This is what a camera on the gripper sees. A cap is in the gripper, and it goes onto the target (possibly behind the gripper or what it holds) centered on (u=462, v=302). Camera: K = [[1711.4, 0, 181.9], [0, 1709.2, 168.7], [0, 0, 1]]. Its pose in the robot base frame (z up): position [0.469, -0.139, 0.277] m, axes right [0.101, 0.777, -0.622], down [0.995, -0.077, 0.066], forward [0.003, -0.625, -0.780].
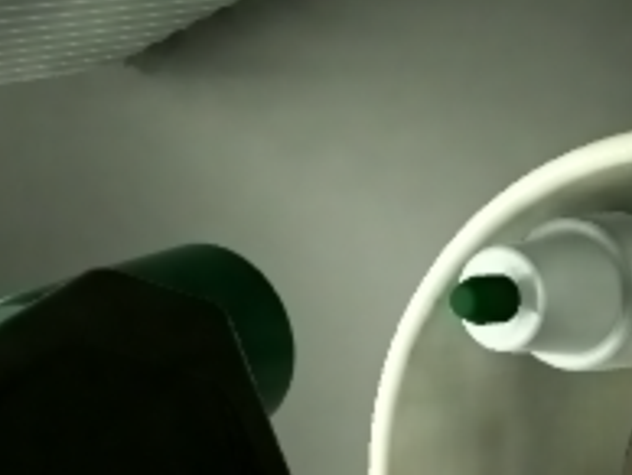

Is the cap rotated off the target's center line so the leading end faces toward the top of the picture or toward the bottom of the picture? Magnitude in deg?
Up, 7 deg
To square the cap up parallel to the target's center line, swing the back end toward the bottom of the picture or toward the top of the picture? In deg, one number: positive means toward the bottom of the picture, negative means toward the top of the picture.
-7
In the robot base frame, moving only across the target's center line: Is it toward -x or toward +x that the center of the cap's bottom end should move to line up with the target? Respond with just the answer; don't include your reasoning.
+x
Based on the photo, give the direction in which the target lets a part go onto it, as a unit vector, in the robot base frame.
[0.00, 0.00, -1.00]
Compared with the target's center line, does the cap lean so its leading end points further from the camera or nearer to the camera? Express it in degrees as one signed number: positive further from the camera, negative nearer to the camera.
1
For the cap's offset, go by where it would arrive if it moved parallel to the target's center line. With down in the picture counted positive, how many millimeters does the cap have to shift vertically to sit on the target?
2.4 mm
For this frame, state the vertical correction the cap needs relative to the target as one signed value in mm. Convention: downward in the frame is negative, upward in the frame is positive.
-2.4 mm
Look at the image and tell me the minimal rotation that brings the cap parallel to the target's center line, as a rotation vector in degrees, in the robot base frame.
[2, -7, 0]
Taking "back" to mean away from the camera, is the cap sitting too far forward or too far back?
too far back
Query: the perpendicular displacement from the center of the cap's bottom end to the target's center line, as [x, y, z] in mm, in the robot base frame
[1.6, 4.5, 0.0]
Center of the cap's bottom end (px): [215, 336]
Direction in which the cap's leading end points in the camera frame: [0.58, -0.19, 0.79]
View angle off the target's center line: 30 deg
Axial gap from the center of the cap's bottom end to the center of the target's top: 35.1 mm
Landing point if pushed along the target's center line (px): [422, 288]
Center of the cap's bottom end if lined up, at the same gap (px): [259, 354]
